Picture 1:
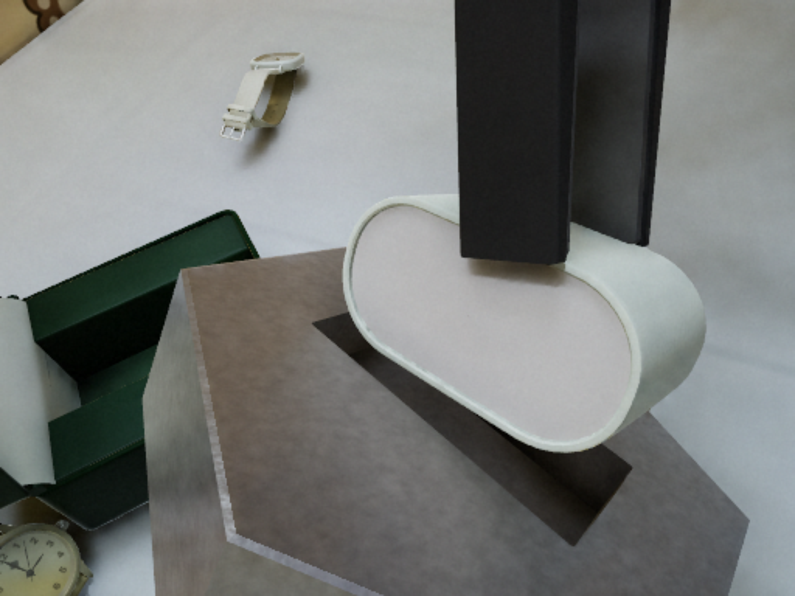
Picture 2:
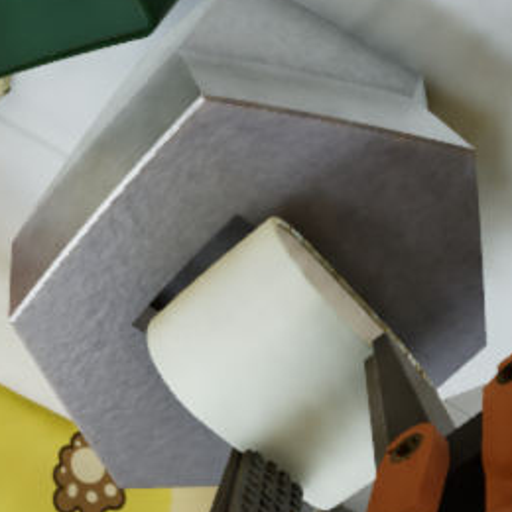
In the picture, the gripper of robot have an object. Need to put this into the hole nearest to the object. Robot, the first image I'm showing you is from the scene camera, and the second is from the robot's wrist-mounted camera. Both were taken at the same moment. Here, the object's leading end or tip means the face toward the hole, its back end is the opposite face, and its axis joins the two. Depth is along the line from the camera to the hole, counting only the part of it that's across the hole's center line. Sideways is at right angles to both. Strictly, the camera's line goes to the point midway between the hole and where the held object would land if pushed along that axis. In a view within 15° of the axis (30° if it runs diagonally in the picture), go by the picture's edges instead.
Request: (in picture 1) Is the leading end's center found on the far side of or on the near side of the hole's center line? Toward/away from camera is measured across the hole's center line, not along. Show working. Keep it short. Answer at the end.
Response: Picture 1: leading end at x=492, y=374, hole at x=473, y=396
Picture 2: leading end at x=295, y=333, hole at x=278, y=333
Let g be the gap along the axis, d the offset away from picture 1's camera, and s the offset to the right in picture 1
s ≈ 1.3 mm
In picture 1 it looks 6.9 mm out along the axis: 0.87 g + 0.49 d = 6.9
In picture 2 it looks 2.0 mm out along the axis: 0.66 g - 0.48 d + 0.58 s = 2.0
Solving: g = 5.3 mm, d = 4.7 mm
=> far side
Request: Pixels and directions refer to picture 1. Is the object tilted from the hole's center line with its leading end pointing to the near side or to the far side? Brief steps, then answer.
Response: If it were straight, the object would be seen about 63° from end-on
It's seen about 65° from end-on
Its back end leans 65 - 63 = 2° to the far side, so its leading end points to the near side
=> near side
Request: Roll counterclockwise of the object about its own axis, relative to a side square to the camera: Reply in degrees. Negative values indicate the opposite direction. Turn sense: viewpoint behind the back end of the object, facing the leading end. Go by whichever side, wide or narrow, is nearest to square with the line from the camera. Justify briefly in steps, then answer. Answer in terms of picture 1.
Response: Across its leading end, its midline runs from x=413, y=329 to x=586, y=429
Square to the camera, that would run from x=393, y=340 to x=596, y=411
So it's rolled about 25° clockwise
=> -25
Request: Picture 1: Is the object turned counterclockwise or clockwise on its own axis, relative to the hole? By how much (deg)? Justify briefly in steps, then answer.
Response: Across its leading end, its midline runs from x=413, y=329 to x=586, y=429
Matched to the hole, that would run from x=408, y=330 to x=590, y=426
So it's rolled about 5° clockwise
=> 5 degrees clockwise
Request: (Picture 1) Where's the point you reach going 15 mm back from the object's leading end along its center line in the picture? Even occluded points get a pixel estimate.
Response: x=510, y=320
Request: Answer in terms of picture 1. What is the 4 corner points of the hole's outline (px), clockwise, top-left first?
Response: x=309, y=322, x=408, y=296, x=634, y=468, x=574, y=548
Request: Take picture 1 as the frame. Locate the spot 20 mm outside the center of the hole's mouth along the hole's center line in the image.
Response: x=511, y=331
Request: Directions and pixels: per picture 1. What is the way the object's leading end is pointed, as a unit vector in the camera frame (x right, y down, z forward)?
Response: [-0.24, 0.91, 0.35]
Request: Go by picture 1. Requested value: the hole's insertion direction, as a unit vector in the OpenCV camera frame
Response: [-0.39, 0.82, 0.42]
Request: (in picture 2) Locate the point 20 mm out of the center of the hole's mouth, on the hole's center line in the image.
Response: x=298, y=377
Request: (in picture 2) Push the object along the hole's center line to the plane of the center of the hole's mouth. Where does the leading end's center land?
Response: x=290, y=323
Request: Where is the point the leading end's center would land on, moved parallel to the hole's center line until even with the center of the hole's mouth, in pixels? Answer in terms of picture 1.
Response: x=482, y=391
